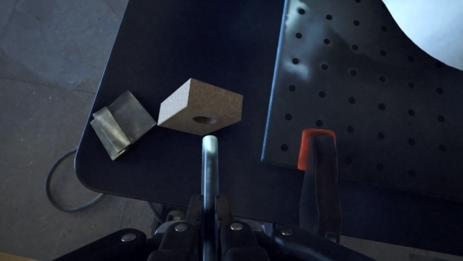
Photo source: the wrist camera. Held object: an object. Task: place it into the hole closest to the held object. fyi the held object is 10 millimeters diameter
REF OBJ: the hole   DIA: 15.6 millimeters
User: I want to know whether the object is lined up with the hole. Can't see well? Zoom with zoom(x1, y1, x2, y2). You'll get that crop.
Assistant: zoom(150, 80, 270, 200)
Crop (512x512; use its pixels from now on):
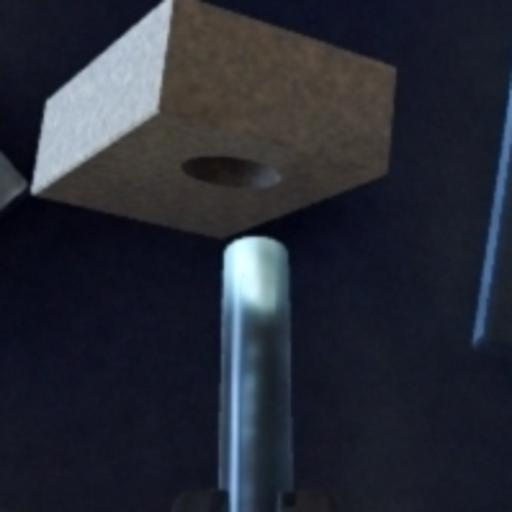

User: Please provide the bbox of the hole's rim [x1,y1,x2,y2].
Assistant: [181, 156, 280, 188]

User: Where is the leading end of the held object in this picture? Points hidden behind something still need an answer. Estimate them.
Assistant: (256, 253)

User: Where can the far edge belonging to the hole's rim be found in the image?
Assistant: (230, 187)

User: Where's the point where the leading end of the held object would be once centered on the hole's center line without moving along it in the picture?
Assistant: (222, 246)

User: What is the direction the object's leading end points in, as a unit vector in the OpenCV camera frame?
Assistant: [-0.04, -0.80, 0.59]

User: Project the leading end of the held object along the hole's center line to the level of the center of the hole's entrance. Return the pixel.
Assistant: (264, 180)

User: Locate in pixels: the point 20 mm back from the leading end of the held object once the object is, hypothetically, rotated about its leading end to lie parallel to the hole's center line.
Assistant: (241, 381)

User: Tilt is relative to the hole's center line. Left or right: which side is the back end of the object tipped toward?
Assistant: Right

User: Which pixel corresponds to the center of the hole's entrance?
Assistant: (231, 172)

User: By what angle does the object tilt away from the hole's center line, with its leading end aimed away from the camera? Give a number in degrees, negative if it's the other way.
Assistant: 21

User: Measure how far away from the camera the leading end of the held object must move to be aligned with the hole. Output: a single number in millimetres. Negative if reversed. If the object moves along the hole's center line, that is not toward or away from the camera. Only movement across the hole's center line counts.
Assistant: -2.0

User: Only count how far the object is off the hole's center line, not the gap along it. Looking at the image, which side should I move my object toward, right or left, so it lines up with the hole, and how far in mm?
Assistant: Left, 5.3 mm

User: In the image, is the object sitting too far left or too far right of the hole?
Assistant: Right

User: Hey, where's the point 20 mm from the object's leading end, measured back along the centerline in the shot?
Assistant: (255, 366)
